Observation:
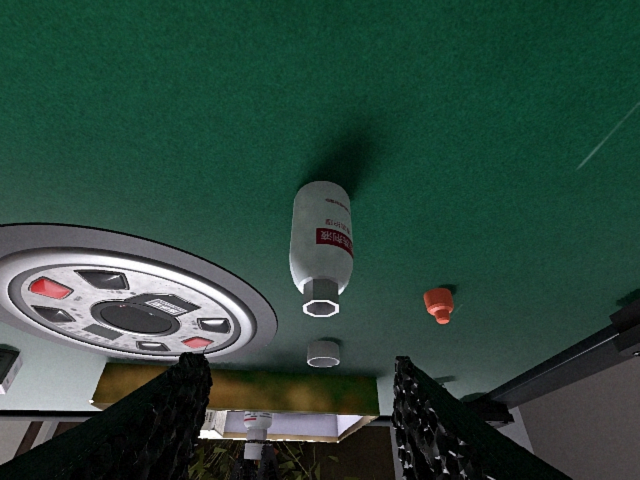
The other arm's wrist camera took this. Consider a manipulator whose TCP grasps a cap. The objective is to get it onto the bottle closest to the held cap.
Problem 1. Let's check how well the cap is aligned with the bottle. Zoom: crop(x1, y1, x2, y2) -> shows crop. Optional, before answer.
crop(210, 380, 310, 480)
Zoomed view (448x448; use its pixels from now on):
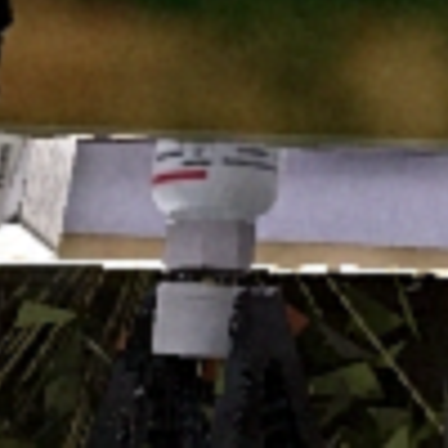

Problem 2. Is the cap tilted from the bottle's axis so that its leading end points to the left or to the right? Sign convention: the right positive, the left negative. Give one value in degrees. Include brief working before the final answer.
Leading end at (215, 285)
10 mm back along its center line: (209, 330)
If it were straight, that would be at (210, 330)
The difference has a component of 0.8 px to the left
At about 3.81 px/mm, that's 0.8 / 3.81 = 0.2 mm
Its rear end leans asin(0.2 / 10) = 1° that way, so its leading end points to the right
So: 1

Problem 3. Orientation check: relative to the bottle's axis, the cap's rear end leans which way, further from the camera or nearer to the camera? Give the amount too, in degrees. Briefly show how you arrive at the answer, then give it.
If it were straight, the cap would be seen about 84° from end-on
It's seen about 89° from end-on
Its rear end leans 89 - 84 = 5° further from the camera, so its leading end points nearer to the camera
So: 5° further

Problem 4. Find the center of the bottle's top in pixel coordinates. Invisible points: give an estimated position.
(206, 272)

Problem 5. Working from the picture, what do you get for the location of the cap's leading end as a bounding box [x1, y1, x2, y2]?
[159, 282, 271, 288]

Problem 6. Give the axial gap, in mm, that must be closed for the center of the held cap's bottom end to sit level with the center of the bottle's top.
3.2 mm

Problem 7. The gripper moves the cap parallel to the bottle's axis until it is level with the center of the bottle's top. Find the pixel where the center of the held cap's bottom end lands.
(217, 271)
